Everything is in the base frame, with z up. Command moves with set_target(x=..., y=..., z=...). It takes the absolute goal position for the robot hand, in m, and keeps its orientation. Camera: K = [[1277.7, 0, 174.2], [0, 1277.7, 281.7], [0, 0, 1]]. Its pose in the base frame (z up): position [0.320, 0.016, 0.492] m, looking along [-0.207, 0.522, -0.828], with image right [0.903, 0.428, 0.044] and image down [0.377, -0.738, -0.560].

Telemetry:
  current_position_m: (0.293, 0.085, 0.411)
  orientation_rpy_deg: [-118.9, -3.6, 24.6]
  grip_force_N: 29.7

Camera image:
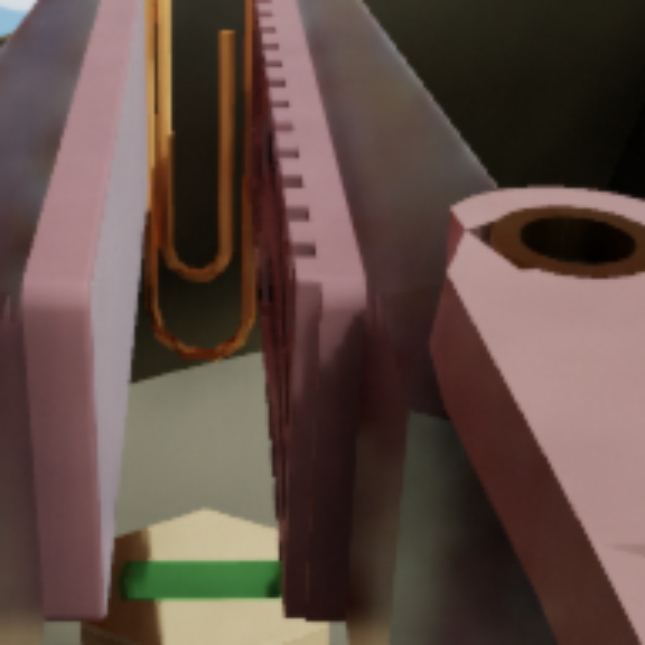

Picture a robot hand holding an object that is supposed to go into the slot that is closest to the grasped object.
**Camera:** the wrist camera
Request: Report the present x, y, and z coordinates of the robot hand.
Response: (0.293, 0.085, 0.411)

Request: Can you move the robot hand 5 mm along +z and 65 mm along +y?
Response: set_target(x=0.293, y=0.150, z=0.416)

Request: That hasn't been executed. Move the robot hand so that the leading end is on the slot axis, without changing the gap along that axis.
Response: set_target(x=0.294, y=0.082, z=0.413)
